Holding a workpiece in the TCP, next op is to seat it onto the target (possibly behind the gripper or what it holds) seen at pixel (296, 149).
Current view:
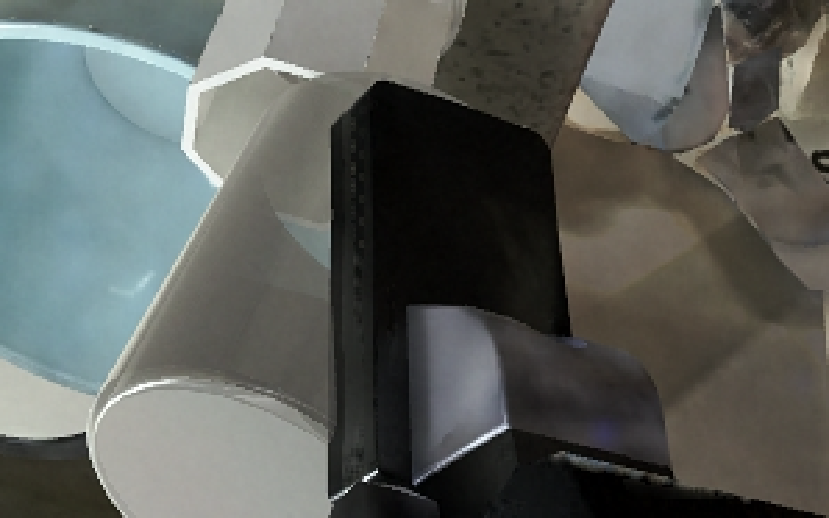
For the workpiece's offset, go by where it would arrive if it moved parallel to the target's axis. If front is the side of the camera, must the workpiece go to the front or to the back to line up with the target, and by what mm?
To the back, 5 mm.
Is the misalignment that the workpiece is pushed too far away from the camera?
No
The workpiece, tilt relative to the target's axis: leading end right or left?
Right
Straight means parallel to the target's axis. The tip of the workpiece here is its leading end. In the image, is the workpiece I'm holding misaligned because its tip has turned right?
Yes
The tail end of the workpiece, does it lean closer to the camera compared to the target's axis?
Yes
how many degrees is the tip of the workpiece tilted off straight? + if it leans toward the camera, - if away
-3°
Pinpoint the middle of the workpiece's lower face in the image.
[396, 198]
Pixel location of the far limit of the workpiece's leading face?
[363, 294]
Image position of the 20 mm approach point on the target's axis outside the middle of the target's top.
[251, 284]
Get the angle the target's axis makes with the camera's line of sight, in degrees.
50 deg
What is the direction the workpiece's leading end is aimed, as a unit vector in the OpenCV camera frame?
[0.34, -0.53, 0.78]
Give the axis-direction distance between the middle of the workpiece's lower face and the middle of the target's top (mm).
7 mm
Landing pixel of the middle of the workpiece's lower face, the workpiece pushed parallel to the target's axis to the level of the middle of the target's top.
[407, 151]
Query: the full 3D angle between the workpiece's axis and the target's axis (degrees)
9 deg
